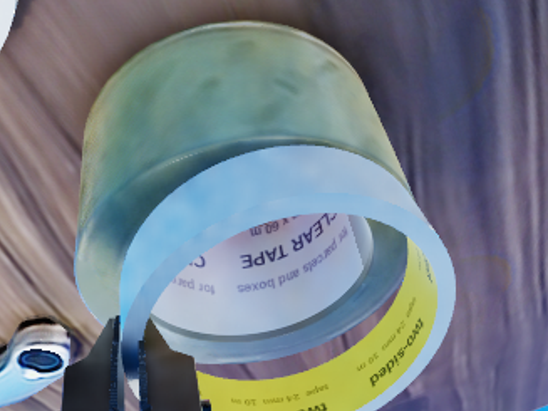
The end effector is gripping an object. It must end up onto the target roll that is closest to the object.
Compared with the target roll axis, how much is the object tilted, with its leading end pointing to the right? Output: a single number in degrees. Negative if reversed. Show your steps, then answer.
Leading end at [278, 285]
20 mm back along its center line: [292, 331]
If it were straight, that would be at [288, 341]
The difference has a component of 5.8 px to the right
At about 3.59 px/mm, that's 5.8 / 3.59 = 1.6 mm
Its tail end leans asin(1.6 / 20) = 5° that way, so its leading end points to the left
=> -5

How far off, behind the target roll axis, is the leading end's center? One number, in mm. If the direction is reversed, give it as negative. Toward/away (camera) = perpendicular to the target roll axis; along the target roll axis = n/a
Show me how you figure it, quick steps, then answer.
Leading end at [278, 285], target roll at [251, 275]
Gap along the axis ≈ 14.4 mm
Pushed straight on, it lands at [271, 249]
Its miss has a component of 21.6 px toward the viewer
Scale that way ≈ 1.93 px/mm
Offset = 21.6 / 1.93 = 11.2 mm
=> -11.2

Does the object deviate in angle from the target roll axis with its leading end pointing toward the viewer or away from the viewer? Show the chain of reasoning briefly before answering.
Leading end at [278, 285]
20 mm back along its center line: [292, 331]
If it were straight, that would be at [288, 341]
The difference has a component of 7.9 px toward the viewer
At about 1.87 px/mm, that's 7.9 / 1.87 = 4.2 mm
Its tail end leans asin(4.2 / 20) = 12° that way, so its leading end points away from the viewer
=> away
